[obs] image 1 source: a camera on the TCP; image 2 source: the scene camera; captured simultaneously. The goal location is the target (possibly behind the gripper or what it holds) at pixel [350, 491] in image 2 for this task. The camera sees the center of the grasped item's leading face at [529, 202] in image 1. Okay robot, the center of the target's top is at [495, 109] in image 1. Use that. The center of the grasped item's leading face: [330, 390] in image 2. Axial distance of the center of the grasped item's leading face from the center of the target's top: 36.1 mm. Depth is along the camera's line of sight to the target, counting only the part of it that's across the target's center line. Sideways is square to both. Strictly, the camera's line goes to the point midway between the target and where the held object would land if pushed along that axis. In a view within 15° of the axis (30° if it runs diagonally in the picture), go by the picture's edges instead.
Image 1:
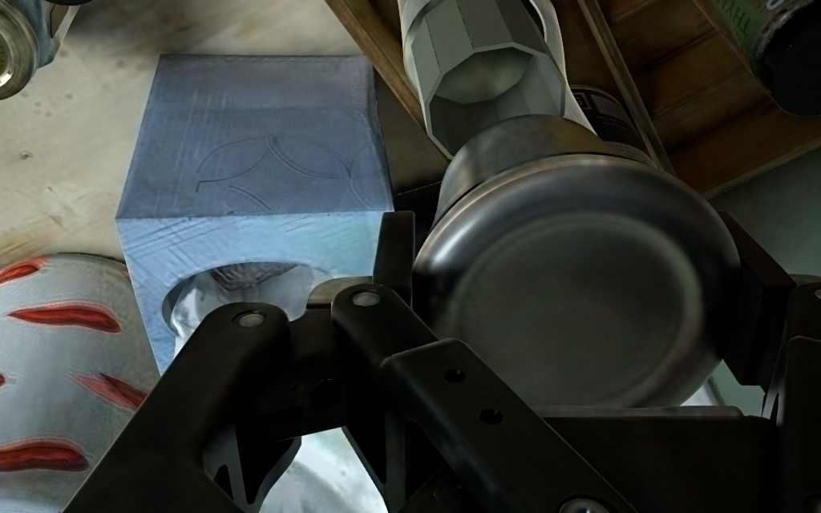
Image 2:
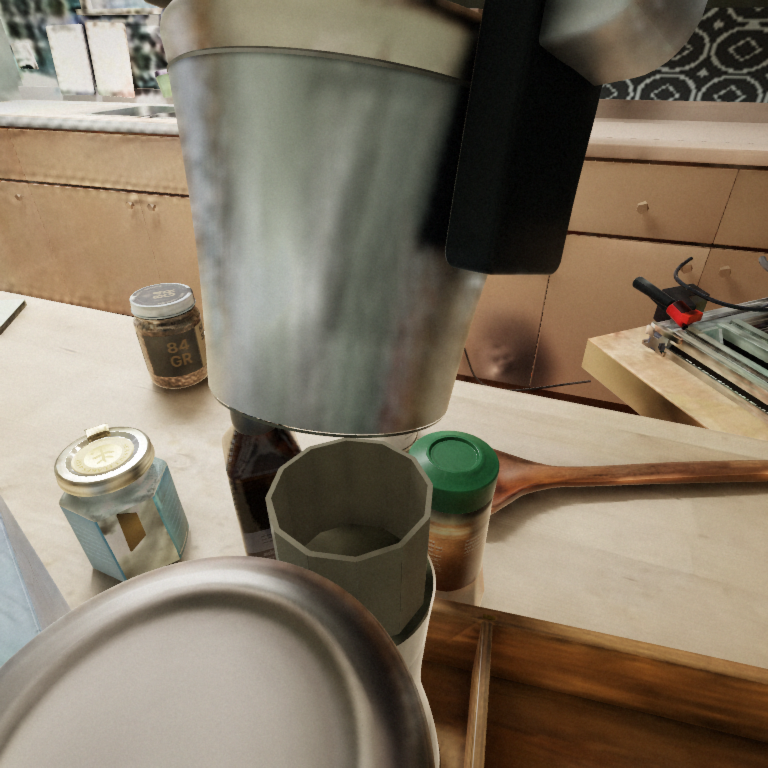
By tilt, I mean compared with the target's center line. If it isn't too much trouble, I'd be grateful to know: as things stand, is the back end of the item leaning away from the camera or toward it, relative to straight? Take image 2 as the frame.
Away
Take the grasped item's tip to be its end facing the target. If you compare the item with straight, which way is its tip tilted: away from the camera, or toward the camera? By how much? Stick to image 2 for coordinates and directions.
Toward the camera, 16 degrees
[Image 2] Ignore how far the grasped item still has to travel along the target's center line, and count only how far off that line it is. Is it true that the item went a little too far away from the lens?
No
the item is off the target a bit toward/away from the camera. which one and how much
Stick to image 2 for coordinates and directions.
toward, 6.0 mm
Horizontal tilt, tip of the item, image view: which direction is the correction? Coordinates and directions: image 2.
Right
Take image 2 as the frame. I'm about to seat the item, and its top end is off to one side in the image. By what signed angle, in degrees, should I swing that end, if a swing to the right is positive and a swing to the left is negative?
-9°
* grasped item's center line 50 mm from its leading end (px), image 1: [563, 294]
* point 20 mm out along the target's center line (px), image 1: [509, 148]
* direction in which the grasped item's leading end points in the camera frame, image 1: [0.01, -0.45, 0.90]
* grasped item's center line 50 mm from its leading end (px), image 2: [359, 126]
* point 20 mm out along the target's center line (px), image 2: [347, 431]
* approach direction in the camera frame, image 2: [0.00, 0.83, 0.56]
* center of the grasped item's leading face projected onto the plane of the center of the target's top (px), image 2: [339, 510]
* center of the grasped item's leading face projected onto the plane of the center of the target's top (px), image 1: [503, 126]
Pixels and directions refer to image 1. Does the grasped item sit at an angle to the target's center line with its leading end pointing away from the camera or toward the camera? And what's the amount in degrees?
away, 18°
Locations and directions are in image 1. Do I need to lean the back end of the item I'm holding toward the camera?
No.
